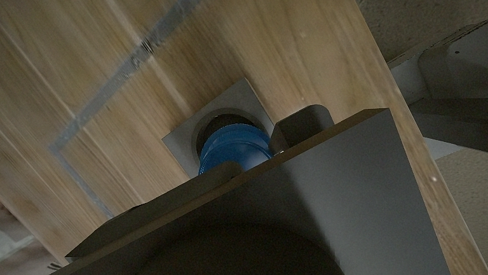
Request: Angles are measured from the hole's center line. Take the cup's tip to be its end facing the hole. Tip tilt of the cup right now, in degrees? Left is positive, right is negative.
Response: +11°
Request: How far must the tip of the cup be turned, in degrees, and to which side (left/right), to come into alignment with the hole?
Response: 11 degrees, right
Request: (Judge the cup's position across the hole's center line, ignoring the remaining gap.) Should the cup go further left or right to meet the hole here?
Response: left
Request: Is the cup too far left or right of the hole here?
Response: right
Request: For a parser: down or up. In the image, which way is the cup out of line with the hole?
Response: down
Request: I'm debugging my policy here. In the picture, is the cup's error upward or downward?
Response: Downward
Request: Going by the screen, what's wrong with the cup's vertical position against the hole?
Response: It's low
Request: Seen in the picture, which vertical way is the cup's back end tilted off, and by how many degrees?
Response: Up, 6°
